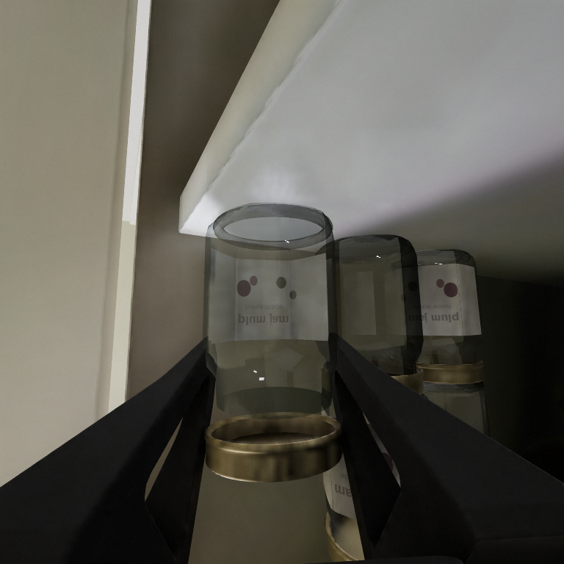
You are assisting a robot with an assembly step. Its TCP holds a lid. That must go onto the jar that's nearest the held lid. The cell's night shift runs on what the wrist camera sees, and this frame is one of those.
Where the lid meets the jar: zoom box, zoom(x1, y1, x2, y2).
zoom(200, 300, 420, 520)
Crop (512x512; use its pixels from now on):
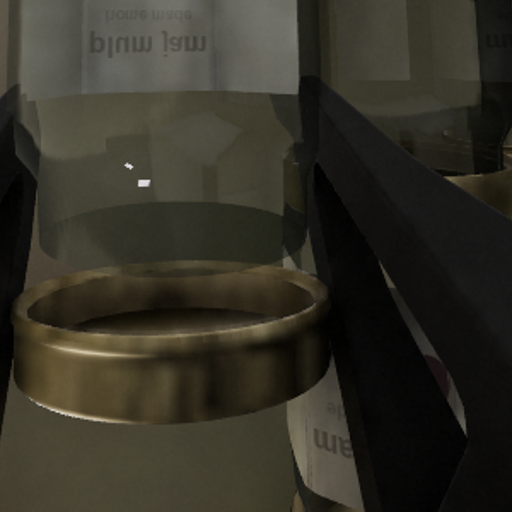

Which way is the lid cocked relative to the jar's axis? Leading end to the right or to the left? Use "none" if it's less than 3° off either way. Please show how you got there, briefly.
Leading end at (171, 289)
10 mm back along its center line: (173, 363)
If it were straight, that would be at (172, 359)
The difference has a component of 1.4 px to the right
At about 6.64 px/mm, that's 1.4 / 6.64 = 0.2 mm
Its tail end leans asin(0.2 / 10) = 1° that way, so its leading end points to the left
=> none

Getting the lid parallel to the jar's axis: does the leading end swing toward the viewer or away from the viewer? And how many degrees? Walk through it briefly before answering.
Leading end at (171, 289)
10 mm back along its center line: (173, 363)
If it were straight, that would be at (172, 359)
The difference has a component of 4.0 px toward the viewer
At about 3.17 px/mm, that's 4.0 / 3.17 = 1.3 mm
Its tail end leans asin(1.3 / 10) = 7° that way, so its leading end points away from the viewer
=> 7° toward
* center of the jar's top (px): (173, 232)
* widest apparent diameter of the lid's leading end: 321 px
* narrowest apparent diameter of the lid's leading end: 76 px
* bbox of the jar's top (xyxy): [38, 201, 306, 278]
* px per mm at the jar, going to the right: 6.4
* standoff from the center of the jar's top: 8.3 mm
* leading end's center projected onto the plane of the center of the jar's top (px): (171, 233)
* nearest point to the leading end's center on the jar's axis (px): (173, 288)
